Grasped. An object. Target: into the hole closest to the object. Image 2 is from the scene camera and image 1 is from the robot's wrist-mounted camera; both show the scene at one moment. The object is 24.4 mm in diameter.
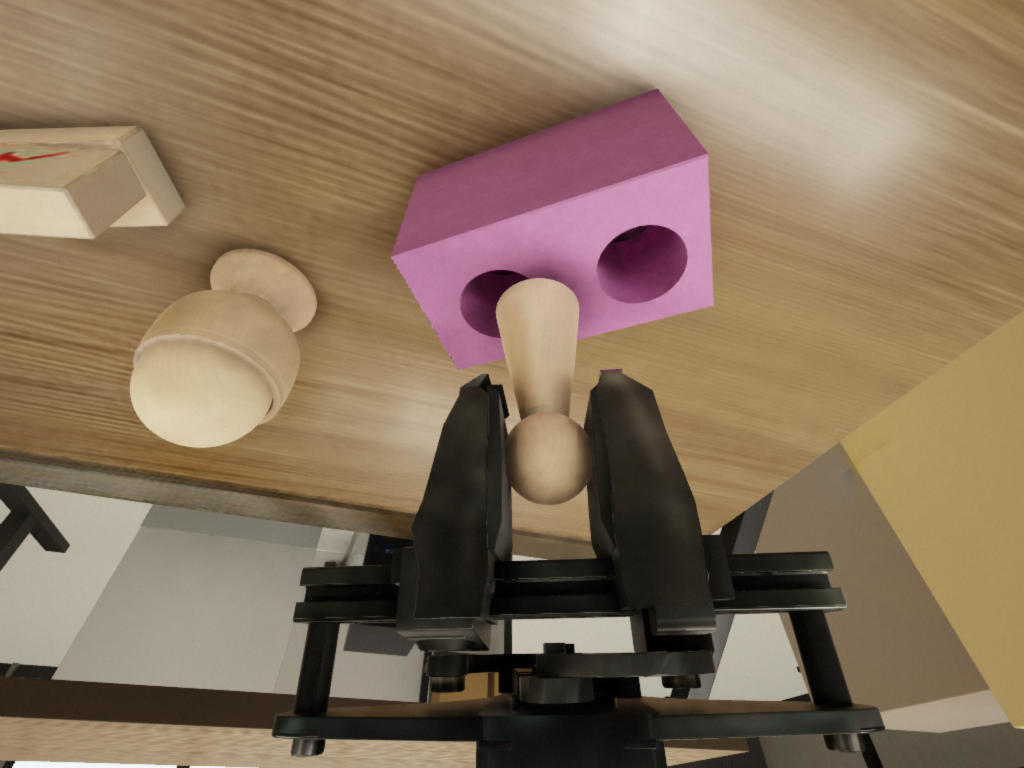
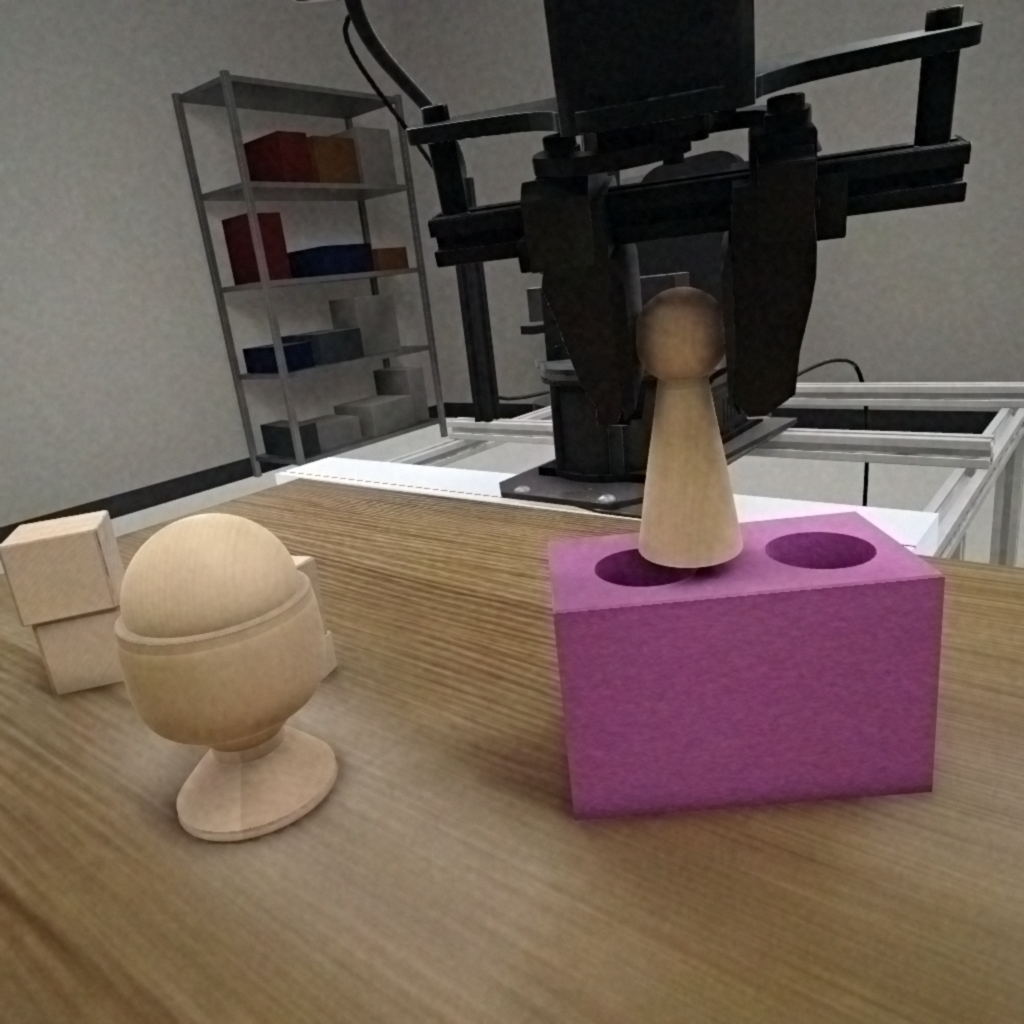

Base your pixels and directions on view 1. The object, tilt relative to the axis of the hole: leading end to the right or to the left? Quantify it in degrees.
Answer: 0°
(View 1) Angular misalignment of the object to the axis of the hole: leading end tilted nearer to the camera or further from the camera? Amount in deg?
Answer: nearer, 3°
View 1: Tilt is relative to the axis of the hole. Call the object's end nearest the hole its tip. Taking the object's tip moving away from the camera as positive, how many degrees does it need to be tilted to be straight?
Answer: 3°
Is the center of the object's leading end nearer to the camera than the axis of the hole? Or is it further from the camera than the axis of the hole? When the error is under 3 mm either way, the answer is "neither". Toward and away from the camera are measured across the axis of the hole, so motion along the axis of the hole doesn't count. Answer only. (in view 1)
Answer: neither
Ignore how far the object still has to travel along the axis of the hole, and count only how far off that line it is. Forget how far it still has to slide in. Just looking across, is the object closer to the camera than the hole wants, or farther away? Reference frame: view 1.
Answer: closer
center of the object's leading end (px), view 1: (537, 312)
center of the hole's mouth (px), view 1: (501, 306)
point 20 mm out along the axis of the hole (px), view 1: (500, 350)
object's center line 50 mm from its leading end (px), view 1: (547, 457)
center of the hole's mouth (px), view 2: (646, 566)
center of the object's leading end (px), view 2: (689, 547)
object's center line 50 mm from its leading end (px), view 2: (681, 336)
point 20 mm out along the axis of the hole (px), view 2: (641, 487)
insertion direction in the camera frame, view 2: [0.11, 0.95, 0.29]
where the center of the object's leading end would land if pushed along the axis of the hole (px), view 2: (690, 565)
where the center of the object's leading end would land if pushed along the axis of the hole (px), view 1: (536, 302)
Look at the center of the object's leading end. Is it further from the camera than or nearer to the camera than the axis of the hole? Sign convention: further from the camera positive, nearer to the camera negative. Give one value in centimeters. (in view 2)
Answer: -0.05
